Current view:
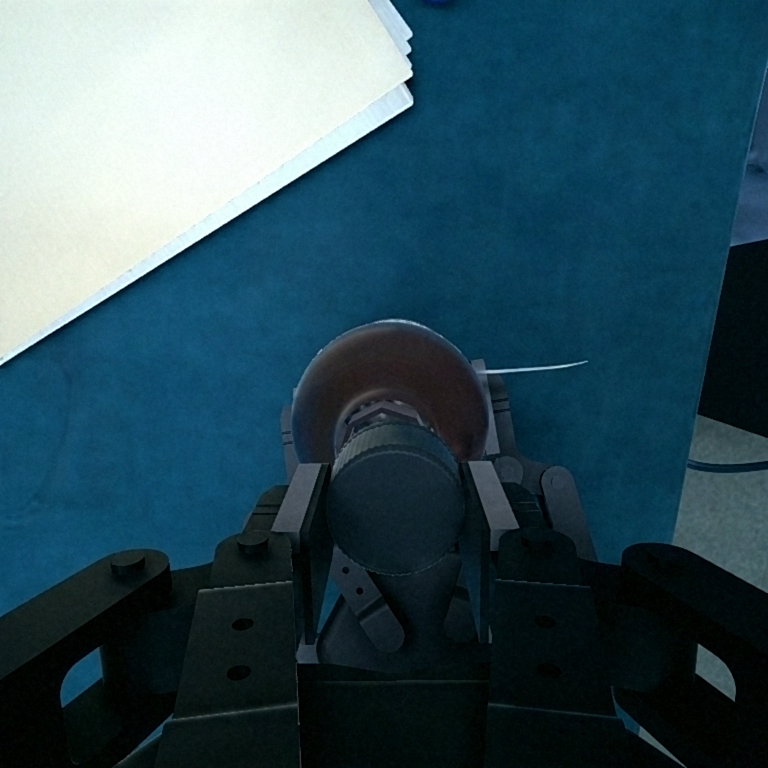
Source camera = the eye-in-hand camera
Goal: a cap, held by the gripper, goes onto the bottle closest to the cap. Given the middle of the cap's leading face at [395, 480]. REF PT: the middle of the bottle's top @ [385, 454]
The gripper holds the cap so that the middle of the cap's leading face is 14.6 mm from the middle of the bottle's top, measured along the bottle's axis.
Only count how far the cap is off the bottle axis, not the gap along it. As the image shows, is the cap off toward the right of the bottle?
Yes
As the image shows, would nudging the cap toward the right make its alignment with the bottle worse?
Yes
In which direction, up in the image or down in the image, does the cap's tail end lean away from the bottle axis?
down
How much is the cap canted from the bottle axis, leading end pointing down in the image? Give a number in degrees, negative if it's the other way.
-7
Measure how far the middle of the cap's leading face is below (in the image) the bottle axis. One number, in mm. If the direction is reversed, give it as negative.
3
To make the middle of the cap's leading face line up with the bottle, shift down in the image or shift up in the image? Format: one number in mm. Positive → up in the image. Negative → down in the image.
3
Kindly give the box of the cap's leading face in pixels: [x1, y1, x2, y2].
[332, 419, 459, 539]
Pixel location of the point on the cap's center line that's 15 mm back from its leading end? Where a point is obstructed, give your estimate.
[395, 506]
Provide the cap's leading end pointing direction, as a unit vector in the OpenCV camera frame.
[0.02, -0.22, 0.97]
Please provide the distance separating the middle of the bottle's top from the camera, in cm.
17.7 cm
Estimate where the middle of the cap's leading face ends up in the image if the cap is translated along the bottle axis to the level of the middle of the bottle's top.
[396, 467]
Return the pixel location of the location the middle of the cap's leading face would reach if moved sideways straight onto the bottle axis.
[384, 467]
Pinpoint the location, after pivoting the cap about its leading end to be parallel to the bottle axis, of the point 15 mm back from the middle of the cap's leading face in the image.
[395, 497]
